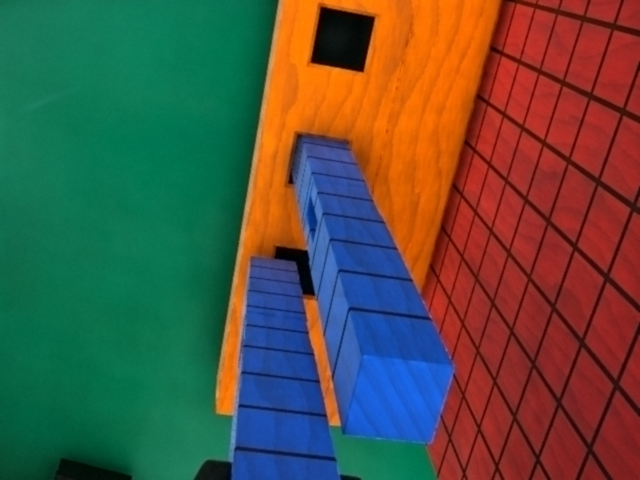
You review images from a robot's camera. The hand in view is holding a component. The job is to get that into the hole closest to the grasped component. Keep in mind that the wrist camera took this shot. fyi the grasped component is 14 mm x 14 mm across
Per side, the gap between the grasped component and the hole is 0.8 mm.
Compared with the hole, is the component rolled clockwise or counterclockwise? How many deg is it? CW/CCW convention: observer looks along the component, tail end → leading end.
1° counterclockwise
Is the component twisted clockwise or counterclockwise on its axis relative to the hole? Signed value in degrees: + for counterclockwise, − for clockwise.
1
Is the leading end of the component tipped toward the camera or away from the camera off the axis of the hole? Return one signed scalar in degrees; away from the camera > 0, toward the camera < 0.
13
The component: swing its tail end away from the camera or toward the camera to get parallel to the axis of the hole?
away
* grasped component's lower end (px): (270, 280)
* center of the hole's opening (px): (296, 272)
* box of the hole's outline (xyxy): [266, 245, 327, 299]
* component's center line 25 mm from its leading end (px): (270, 302)
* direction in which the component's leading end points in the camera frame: [-0.08, -0.18, 0.98]
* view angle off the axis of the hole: 26°
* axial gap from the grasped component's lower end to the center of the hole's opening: 4.4 mm
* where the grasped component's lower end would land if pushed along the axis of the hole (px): (269, 274)
